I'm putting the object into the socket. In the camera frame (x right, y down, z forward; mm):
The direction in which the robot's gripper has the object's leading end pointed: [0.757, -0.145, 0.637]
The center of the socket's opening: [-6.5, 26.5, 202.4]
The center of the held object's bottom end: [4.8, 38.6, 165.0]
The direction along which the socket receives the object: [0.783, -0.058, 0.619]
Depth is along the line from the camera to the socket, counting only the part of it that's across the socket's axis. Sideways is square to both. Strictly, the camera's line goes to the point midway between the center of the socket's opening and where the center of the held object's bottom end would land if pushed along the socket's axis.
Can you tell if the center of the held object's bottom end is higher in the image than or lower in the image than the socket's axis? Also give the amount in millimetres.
20.3 mm lower
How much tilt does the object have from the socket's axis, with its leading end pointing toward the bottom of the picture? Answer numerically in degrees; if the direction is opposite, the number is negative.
-5
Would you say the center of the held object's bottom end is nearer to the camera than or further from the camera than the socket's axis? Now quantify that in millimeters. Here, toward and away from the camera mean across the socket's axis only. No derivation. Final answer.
32.2 mm nearer
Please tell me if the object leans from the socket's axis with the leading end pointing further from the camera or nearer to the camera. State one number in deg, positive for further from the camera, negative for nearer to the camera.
0
